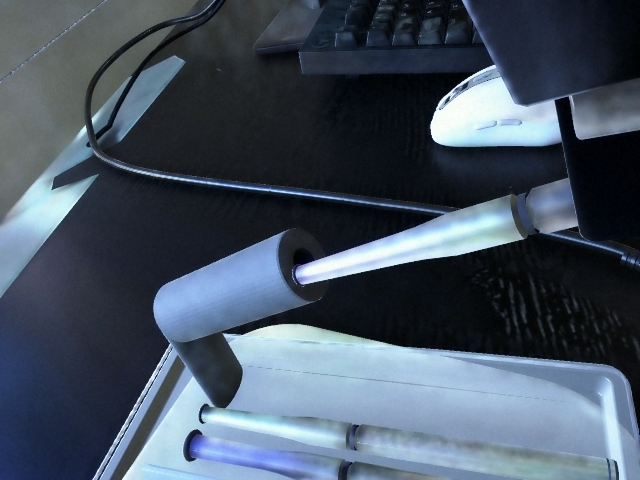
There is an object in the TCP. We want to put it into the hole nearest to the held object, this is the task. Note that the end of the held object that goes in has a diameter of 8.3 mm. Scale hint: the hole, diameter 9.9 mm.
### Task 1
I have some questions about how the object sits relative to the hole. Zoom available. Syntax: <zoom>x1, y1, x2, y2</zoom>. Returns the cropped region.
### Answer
<zoom>210, 180, 380, 350</zoom>
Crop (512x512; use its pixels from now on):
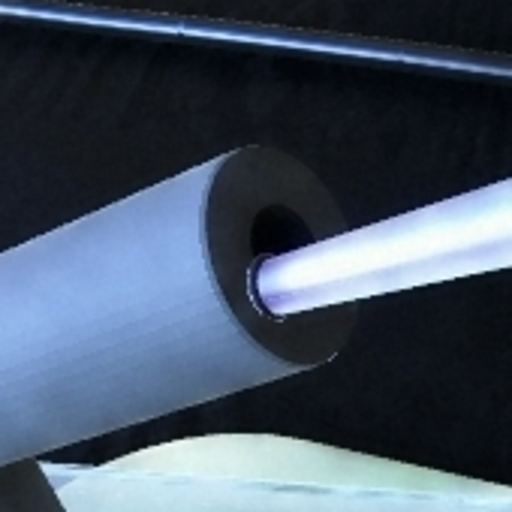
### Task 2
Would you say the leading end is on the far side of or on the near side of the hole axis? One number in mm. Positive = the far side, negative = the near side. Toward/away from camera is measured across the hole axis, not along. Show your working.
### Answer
Leading end at (268,287), hole at (286,253)
Gap along the axis ≈ 4.0 mm
Pushed straight in, it lands at (236,299)
Its miss has a component of 63.0 px to the near side
Scale that way ≈ 6.89 px/mm
Offset = 63.0 / 6.89 = 9.1 mm
Final answer: -9.1
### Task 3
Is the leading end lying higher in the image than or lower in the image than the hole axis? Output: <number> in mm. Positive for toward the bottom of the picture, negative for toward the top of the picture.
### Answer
2.3
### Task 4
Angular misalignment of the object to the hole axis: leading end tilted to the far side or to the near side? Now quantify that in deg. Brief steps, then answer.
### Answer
If it were straight, the object would be seen about 50° from end-on
It's seen about 52° from end-on
Its back end leans 52 - 50 = 2° to the far side, so its leading end points to the near side
Final answer: Near side, 2 degrees
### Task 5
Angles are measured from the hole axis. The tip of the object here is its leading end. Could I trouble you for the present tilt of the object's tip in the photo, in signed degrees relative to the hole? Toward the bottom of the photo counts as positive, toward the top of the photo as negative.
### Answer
-4°
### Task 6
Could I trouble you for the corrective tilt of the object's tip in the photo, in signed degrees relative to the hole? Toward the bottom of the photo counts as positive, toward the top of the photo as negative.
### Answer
+4°
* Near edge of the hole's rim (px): (255,265)
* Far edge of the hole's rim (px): (316,242)
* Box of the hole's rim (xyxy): [250, 203, 321, 304]
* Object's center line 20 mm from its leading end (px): (454,238)
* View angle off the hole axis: 51 degrees
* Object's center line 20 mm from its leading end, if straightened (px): (446,222)
